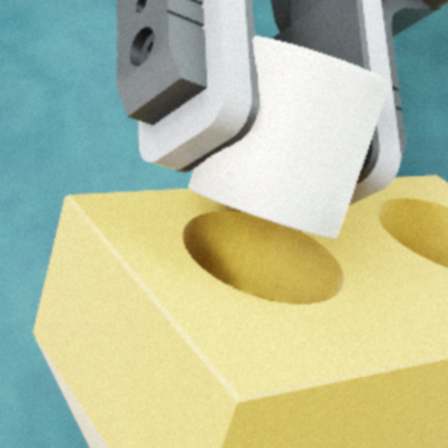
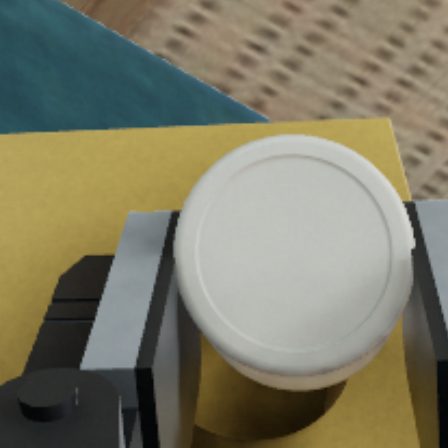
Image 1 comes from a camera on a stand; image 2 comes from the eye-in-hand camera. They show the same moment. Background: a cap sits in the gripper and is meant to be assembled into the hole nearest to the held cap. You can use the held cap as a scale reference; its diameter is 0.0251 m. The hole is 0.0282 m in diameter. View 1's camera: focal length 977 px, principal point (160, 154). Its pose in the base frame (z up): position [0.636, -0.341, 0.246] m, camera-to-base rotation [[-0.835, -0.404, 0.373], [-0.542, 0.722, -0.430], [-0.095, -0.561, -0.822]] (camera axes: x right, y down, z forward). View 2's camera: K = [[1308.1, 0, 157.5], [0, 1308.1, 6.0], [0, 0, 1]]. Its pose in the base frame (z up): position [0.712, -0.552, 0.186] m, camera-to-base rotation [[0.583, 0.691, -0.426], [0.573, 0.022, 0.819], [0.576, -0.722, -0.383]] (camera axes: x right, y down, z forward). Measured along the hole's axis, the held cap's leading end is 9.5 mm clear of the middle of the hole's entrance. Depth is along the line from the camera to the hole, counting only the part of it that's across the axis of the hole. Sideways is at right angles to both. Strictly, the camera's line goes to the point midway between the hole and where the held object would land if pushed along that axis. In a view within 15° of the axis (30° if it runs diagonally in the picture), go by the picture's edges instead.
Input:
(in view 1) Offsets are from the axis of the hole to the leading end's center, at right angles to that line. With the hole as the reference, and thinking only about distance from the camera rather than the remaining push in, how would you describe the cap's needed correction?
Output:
Further from the camera
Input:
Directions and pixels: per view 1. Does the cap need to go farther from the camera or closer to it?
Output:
Farther from the camera, by 4 mm.
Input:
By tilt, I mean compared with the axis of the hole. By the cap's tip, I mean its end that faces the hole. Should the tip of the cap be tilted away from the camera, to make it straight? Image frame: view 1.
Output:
Yes
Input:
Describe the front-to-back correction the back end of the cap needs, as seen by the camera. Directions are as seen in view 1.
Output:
Leaning toward the camera
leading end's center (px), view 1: (261, 212)
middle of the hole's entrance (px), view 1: (263, 254)
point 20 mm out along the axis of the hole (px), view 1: (299, 150)
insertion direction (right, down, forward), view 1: [-0.24, 0.88, 0.41]
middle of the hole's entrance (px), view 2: (245, 329)
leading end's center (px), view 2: (296, 284)
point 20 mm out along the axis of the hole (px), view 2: (276, 259)
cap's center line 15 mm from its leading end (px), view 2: (294, 266)
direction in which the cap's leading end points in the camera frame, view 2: [0.11, 0.33, 0.94]
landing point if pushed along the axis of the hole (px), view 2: (280, 315)
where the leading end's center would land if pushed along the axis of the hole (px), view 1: (245, 261)
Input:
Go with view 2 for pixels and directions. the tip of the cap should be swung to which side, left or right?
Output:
left
